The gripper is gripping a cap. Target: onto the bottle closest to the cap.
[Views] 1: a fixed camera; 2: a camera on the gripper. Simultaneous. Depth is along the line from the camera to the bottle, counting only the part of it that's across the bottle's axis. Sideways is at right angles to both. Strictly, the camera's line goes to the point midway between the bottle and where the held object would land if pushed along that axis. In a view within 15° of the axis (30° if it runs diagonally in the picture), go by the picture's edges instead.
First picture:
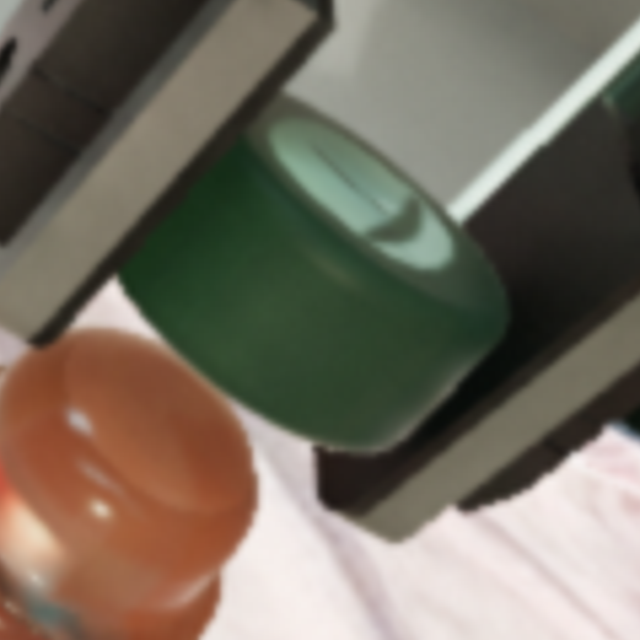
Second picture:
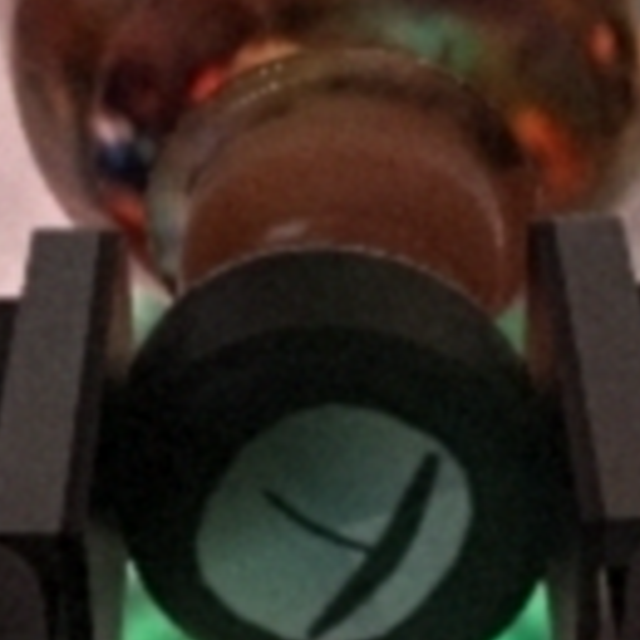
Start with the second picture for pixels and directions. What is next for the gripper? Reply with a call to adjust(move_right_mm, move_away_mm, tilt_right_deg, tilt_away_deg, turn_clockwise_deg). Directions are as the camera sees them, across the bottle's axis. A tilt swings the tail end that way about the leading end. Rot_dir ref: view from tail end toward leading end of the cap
adjust(0.5, 0.1, -1, 8, 0)
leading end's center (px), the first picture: (242, 327)
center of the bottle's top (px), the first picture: (167, 413)
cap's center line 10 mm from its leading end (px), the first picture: (318, 239)
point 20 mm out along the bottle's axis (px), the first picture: (312, 263)
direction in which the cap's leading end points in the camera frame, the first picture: [-0.57, 0.69, 0.45]
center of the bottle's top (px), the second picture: (339, 325)
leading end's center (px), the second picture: (330, 414)
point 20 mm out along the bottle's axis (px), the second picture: (335, 489)
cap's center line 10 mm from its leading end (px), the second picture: (331, 485)
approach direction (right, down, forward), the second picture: [0.00, -0.54, 0.84]
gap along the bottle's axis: 0.0114 m
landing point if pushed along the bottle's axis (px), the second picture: (332, 324)
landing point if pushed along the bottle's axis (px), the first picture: (162, 409)
